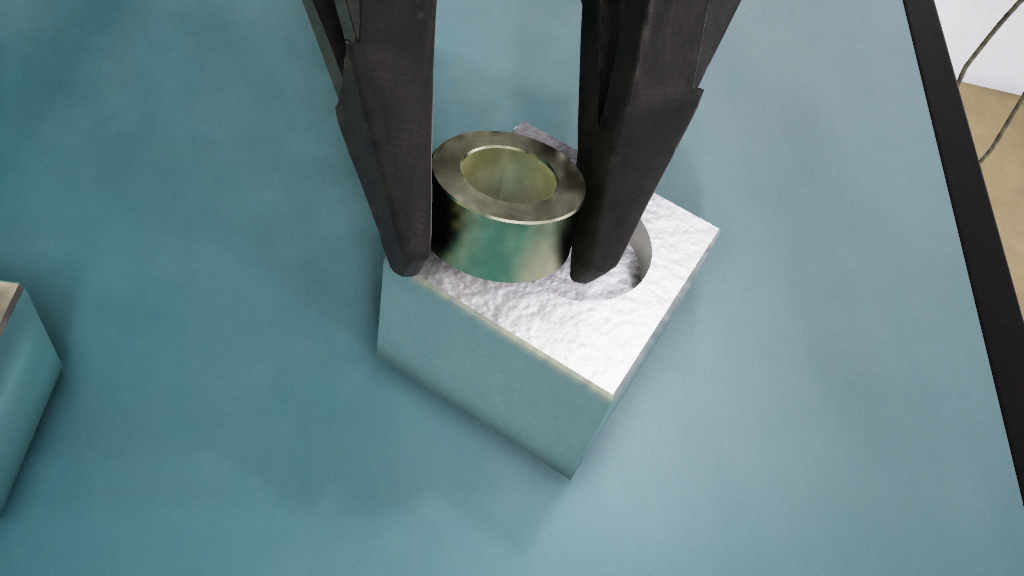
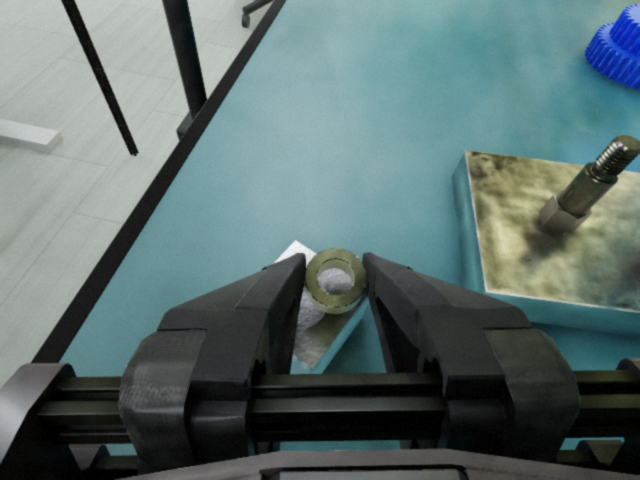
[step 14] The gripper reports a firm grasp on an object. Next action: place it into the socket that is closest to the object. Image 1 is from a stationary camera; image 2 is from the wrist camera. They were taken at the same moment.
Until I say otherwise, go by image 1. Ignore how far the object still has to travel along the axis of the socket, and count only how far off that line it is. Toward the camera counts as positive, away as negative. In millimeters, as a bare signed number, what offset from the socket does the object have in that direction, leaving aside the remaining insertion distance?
9.3
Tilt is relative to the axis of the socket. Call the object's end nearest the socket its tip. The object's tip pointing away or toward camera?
toward
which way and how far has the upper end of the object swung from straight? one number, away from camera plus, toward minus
+12°
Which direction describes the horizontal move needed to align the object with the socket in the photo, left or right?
Right
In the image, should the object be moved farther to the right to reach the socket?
Yes
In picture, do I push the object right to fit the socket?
Yes
